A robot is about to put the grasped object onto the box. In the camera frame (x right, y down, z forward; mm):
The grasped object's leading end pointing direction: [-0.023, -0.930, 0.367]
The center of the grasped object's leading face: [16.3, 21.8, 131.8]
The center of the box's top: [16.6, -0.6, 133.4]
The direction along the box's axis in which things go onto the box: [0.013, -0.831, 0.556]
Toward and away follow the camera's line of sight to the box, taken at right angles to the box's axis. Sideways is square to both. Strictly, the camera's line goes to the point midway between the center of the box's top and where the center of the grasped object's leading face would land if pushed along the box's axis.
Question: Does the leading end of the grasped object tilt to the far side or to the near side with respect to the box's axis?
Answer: near side

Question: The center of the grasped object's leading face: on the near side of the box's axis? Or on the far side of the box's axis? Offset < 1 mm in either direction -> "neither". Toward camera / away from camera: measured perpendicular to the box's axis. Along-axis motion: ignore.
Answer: far side

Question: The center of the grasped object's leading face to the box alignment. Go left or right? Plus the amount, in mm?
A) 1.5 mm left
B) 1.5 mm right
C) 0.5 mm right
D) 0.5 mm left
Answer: B

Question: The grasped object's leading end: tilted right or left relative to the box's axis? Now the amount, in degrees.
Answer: 0 degrees
